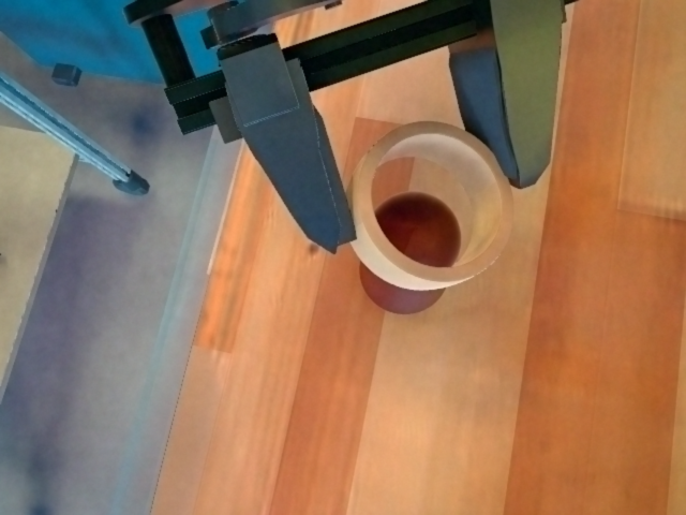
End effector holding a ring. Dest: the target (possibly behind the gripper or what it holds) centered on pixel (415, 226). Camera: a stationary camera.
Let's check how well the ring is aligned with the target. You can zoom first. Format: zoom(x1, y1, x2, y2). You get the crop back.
zoom(310, 80, 530, 300)
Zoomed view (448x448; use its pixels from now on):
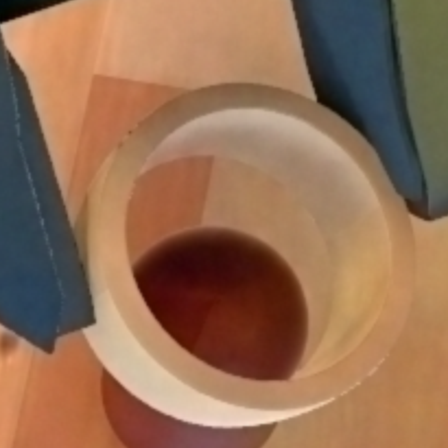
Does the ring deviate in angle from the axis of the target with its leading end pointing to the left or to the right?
left
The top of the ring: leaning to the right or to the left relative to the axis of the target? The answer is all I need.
right
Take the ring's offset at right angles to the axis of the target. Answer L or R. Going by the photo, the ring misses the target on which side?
L
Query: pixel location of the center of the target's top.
(216, 298)
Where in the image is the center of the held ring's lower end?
(216, 275)
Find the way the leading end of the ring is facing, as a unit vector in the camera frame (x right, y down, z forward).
[-0.22, 0.19, 0.96]
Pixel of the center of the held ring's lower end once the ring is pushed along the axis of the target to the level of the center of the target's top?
(212, 294)
